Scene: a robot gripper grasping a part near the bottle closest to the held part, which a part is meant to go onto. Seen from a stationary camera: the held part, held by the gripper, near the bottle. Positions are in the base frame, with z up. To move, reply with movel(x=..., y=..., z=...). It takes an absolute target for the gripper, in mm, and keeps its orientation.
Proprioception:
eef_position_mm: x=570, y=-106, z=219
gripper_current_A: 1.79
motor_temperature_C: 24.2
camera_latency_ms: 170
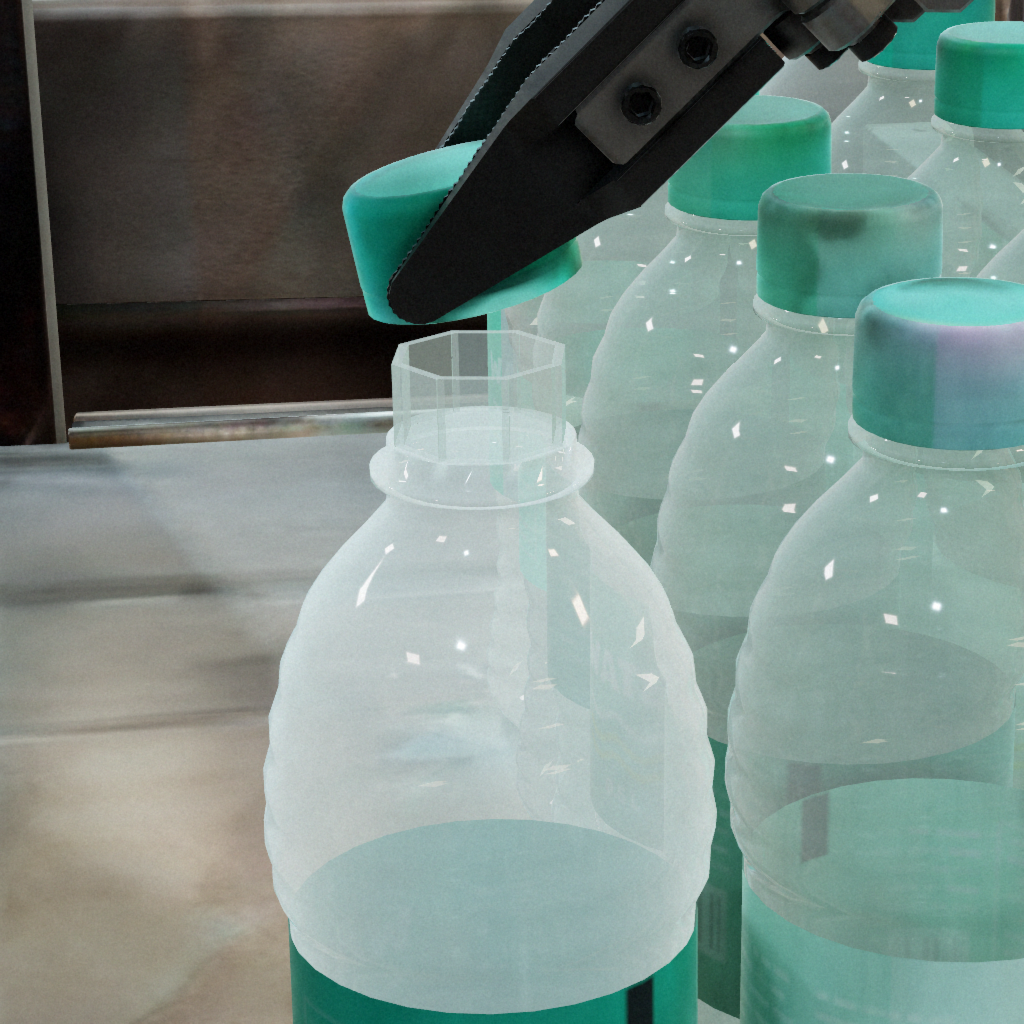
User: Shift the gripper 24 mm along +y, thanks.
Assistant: movel(x=570, y=-82, z=219)
